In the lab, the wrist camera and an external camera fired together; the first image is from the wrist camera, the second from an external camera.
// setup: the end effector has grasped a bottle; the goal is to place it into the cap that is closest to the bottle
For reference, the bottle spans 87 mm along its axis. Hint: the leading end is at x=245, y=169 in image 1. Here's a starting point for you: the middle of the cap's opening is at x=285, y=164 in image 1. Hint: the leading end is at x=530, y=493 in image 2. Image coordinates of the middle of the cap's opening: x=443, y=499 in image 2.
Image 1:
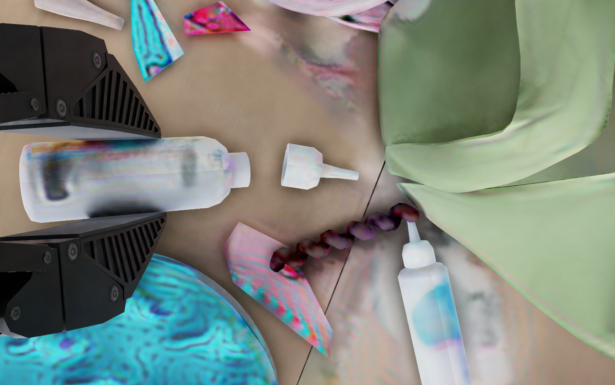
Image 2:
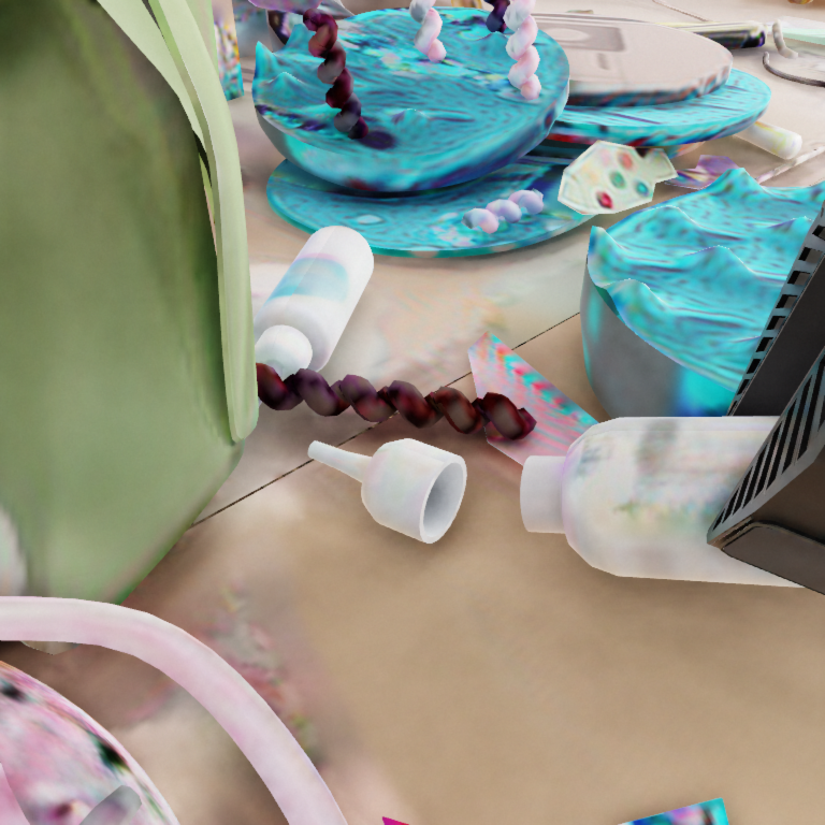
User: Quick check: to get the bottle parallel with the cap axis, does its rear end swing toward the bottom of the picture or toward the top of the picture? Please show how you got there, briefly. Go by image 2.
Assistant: Leading end at x=530, y=493
30 mm back along its center line: x=683, y=497
If it were straight, that would be at x=674, y=546
The difference has a component of 48.6 px toward the top of the picture
At about 5.25 px/mm, that's 48.6 / 5.25 = 9.3 mm
Its rear end leans asin(9.3 / 30) = 18° that way, so its leading end points toward the bottom of the picture
Final answer: down
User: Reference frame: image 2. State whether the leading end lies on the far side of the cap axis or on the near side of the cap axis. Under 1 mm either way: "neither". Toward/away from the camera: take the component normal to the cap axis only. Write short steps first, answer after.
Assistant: Image 2: leading end at x=530, y=493, cap at x=443, y=499
Image 1: leading end at x=245, y=169, cap at x=285, y=164
Let g be the gap along the axis, d the offset away from image 2's camera, and s the offset downward in image 2
s ≈ -7.5 mm
In image 2 it looks 16.2 mm out along the axis: 0.92 g + 0.39 d + 0.01 s = 16.2
In image 1 it looks 5.0 mm across the axis (down is positive): 0.77 d - 0.64 s = 5.0
Solving: g = 17.6 mm, d = 0.3 mm
Final answer: neither
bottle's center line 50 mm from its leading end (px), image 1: x=127, y=177
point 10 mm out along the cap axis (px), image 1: x=263, y=161
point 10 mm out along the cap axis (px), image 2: x=485, y=515
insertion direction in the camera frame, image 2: [-0.85, -0.29, 0.45]
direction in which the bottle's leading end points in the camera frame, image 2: [-0.92, 0.01, 0.40]
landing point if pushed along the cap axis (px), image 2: x=456, y=466
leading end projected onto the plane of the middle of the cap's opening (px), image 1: x=284, y=175
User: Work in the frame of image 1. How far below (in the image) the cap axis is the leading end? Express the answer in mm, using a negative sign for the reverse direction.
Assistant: +5.0
